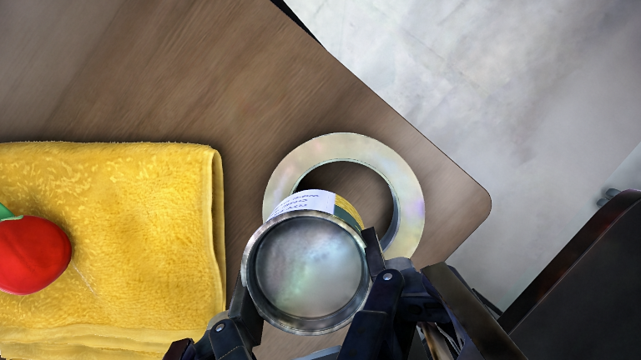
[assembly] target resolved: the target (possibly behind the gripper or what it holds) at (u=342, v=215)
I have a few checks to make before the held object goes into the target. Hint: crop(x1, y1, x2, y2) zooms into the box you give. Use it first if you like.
crop(200, 50, 510, 360)
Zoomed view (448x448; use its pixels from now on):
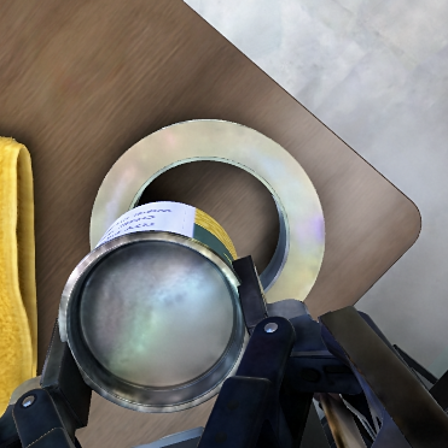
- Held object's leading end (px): (166,271)
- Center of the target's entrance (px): (205,239)

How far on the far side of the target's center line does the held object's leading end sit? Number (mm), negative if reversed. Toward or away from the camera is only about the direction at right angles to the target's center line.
10.4
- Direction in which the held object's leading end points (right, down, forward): [0.06, -0.18, 0.98]

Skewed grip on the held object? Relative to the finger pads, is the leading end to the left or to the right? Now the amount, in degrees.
0°
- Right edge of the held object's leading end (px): (238,279)
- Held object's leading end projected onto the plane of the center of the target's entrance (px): (169,255)

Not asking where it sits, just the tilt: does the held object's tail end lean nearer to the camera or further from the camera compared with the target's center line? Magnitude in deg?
Further, 1°

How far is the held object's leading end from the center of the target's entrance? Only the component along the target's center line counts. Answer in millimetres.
Unclear when looking along the axis: about 10 to 37 mm. A side view would help.
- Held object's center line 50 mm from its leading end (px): (156,318)
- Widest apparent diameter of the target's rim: 159 px
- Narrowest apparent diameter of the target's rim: 153 px
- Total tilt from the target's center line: 1°
